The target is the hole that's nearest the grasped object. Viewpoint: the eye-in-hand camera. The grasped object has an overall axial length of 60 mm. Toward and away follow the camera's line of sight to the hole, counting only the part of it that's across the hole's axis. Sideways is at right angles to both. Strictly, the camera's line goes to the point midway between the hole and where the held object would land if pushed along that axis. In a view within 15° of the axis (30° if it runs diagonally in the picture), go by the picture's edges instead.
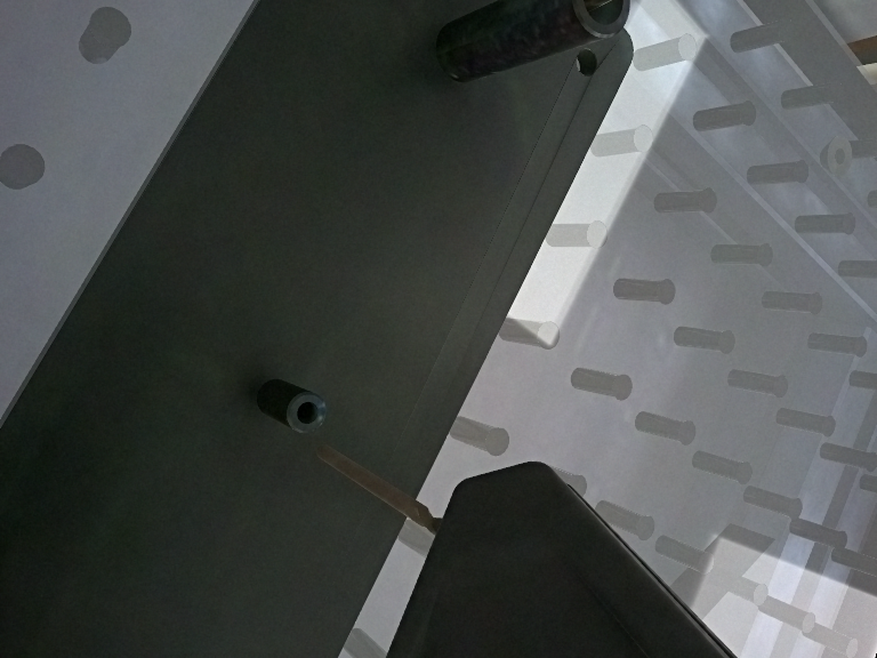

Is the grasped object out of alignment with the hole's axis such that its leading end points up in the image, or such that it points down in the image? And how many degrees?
Up, 2°
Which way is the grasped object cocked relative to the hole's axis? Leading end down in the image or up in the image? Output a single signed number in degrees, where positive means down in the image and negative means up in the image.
-2
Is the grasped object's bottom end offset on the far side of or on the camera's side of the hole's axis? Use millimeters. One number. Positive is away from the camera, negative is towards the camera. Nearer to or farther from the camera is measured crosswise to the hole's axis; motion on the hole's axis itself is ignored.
4.5
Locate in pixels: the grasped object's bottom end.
x=323, y=451
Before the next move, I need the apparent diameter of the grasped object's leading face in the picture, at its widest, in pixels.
15 px
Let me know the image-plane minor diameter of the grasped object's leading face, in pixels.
13 px
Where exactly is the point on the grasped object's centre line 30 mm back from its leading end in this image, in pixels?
x=418, y=513
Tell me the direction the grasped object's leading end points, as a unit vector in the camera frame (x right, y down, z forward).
[-0.51, -0.12, 0.85]
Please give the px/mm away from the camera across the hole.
6.0
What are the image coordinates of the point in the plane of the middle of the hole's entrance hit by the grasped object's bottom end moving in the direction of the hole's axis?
x=318, y=449
